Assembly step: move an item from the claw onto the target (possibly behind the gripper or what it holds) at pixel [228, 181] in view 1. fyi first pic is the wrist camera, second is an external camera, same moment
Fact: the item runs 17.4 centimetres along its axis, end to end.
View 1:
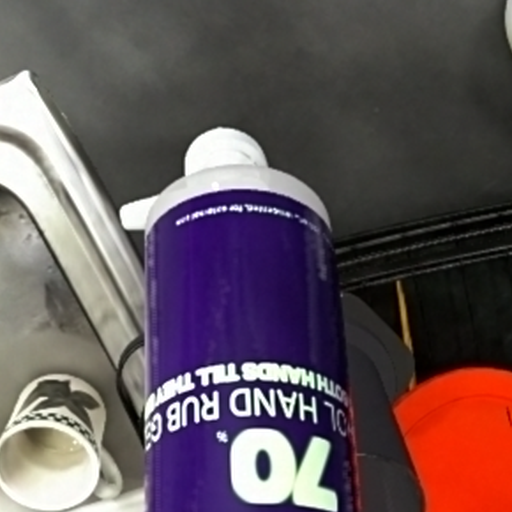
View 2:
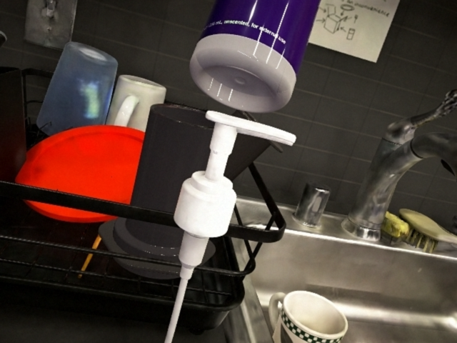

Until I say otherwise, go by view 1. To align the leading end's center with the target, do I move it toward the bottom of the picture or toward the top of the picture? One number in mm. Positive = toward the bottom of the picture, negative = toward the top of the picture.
-0.5
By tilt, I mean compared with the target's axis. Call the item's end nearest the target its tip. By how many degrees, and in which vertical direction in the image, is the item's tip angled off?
33° up
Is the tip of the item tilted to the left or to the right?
The tip is tilted to the left.
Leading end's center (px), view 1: (236, 218)
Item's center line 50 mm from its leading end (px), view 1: (247, 382)
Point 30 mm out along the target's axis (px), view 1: (233, 204)
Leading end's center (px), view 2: (236, 90)
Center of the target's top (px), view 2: (213, 178)
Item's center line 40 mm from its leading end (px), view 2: (263, 17)
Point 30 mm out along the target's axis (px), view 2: (229, 118)
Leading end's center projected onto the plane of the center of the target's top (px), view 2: (212, 177)
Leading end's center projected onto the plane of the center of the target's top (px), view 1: (229, 183)
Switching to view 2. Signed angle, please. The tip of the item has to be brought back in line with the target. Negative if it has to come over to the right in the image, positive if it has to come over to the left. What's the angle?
-4°
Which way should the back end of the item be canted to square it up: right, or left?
It should be canted left.
